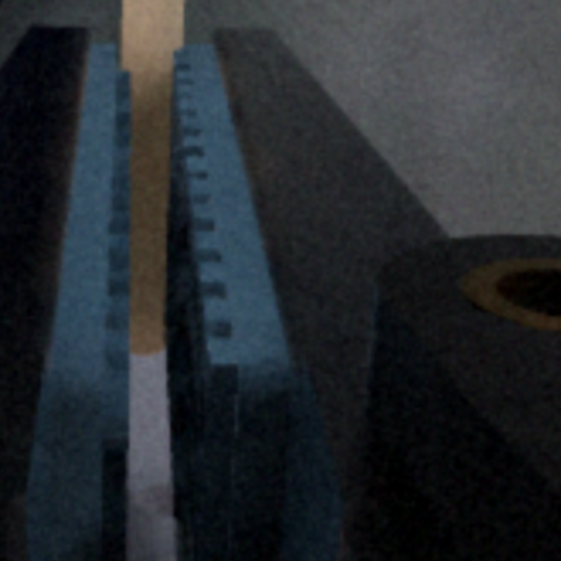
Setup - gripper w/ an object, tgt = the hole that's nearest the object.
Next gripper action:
Swing the object's back end 5° farther from the camera, pivoting on its leading end. Shift the object 2.7 mm right. Then guide it straight in.
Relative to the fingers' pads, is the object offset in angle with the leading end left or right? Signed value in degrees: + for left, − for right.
0
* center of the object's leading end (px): (144, 349)
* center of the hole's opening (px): (176, 499)
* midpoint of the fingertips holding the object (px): (148, 191)
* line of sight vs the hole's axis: 64°
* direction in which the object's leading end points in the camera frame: [0.00, 0.90, 0.44]
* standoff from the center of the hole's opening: 13.6 mm
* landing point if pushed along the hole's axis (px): (143, 500)
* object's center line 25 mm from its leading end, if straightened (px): (144, 35)
